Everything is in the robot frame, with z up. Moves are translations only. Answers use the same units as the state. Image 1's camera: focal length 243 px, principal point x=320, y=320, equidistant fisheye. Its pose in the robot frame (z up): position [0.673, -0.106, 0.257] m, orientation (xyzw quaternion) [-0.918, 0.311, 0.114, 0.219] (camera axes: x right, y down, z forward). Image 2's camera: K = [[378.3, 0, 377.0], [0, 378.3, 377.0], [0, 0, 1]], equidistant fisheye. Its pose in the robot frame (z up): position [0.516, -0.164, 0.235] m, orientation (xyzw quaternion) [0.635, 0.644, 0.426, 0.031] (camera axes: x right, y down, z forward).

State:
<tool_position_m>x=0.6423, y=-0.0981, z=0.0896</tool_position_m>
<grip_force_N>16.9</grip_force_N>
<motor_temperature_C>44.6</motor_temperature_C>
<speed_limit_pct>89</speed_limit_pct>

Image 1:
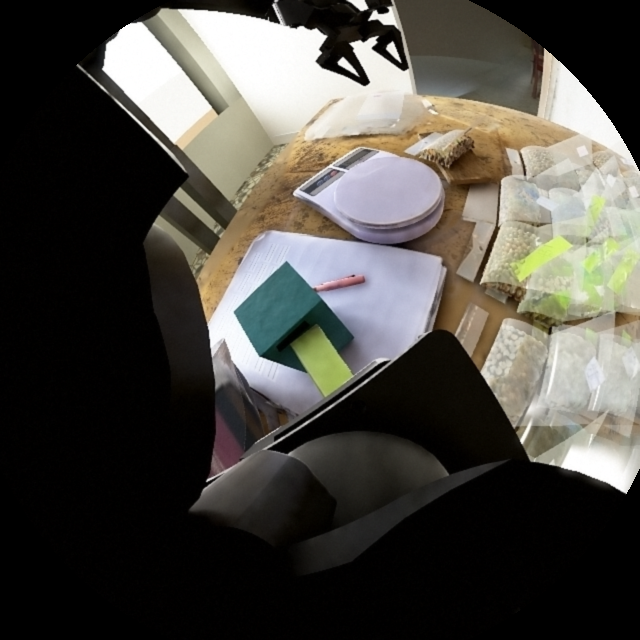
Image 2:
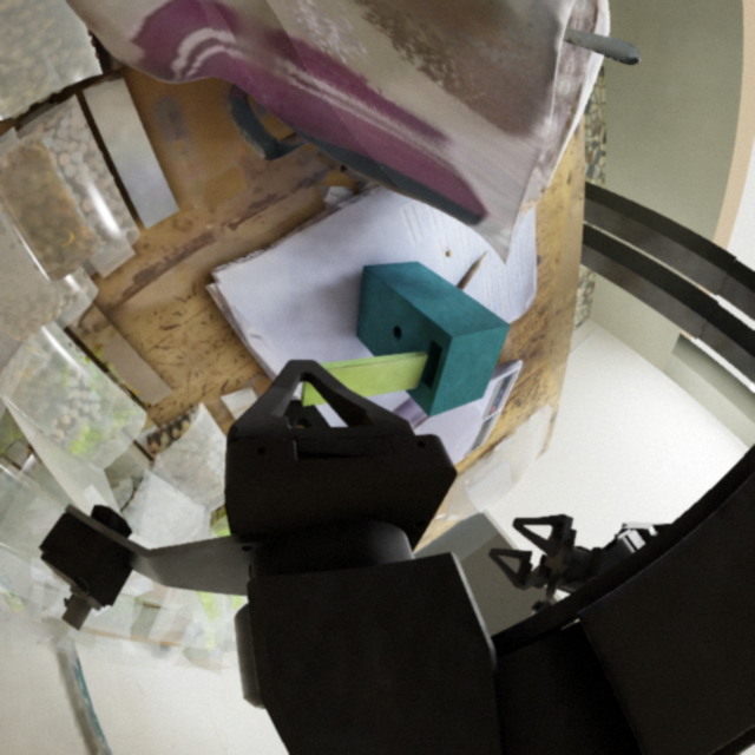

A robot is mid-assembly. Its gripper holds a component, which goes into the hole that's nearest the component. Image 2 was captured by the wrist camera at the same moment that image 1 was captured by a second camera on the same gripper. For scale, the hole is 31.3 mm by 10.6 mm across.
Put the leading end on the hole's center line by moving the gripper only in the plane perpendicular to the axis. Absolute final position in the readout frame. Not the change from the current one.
x=0.6349, y=-0.0986, z=0.0957
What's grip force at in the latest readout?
16.9 N
